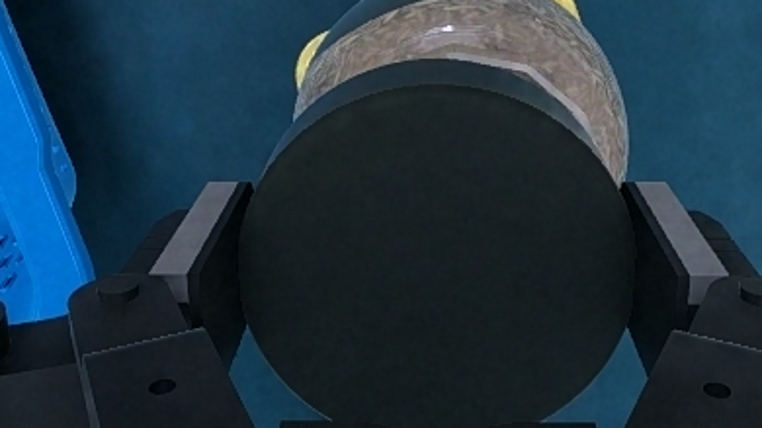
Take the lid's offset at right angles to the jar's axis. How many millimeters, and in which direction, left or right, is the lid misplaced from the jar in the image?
6.0 mm, left
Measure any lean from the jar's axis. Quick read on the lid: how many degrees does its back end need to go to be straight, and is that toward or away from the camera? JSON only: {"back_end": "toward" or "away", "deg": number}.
{"back_end": "toward", "deg": 7}
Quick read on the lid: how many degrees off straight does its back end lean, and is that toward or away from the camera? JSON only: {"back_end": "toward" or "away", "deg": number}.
{"back_end": "away", "deg": 7}
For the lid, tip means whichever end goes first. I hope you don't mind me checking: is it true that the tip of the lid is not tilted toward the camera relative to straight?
No
